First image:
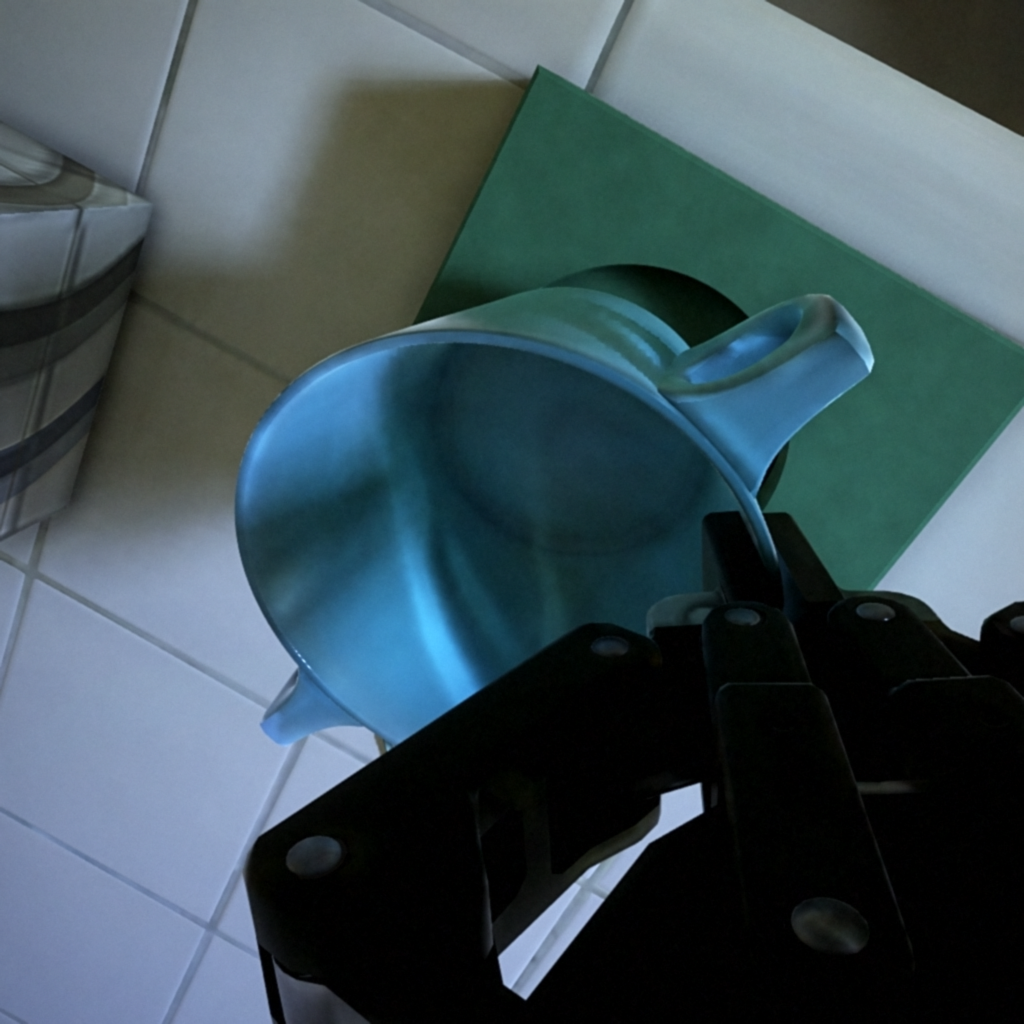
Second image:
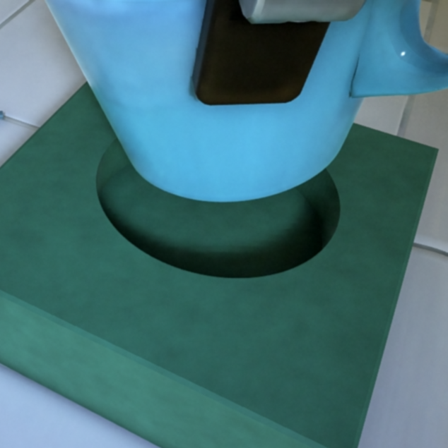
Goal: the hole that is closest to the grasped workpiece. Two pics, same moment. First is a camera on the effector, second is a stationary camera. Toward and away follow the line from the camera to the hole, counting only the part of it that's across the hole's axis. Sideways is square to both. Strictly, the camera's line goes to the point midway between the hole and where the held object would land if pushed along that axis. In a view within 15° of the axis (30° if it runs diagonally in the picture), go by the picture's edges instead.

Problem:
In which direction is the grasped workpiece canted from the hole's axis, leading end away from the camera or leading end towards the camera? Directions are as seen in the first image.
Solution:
Towards
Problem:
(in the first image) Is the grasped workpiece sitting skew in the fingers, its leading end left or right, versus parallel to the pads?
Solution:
Right
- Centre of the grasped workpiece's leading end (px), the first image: (572, 423)
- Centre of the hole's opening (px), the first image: (621, 429)
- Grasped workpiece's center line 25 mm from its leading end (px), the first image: (546, 479)
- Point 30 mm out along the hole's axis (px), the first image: (605, 466)
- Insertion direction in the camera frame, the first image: [0.22, -0.34, 0.92]
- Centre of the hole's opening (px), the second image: (216, 183)
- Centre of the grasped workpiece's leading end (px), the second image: (231, 135)
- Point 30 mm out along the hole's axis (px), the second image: (236, 103)
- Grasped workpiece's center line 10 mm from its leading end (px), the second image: (230, 107)
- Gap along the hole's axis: 11.5 mm
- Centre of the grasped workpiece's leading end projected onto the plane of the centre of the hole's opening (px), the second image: (224, 163)
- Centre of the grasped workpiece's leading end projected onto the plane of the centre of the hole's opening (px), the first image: (580, 411)
